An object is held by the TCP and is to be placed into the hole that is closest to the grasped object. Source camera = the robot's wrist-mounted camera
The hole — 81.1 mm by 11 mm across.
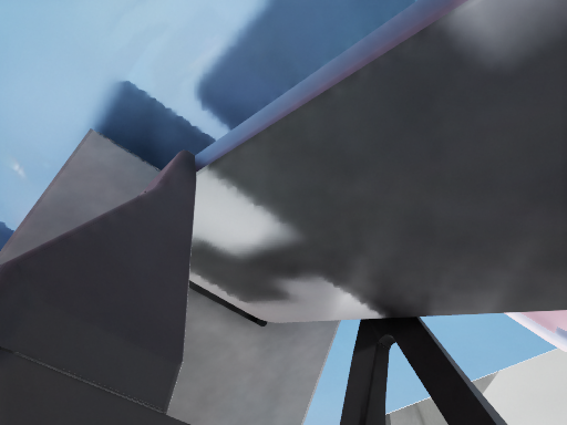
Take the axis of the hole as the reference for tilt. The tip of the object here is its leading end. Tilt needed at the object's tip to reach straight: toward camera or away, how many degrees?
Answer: Away, 9.9°
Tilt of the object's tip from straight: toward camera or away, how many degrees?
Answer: Toward, 9.9°
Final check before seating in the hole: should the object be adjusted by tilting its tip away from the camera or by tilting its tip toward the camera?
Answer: It should be adjusted by tilting its tip 9.9° away from the camera.
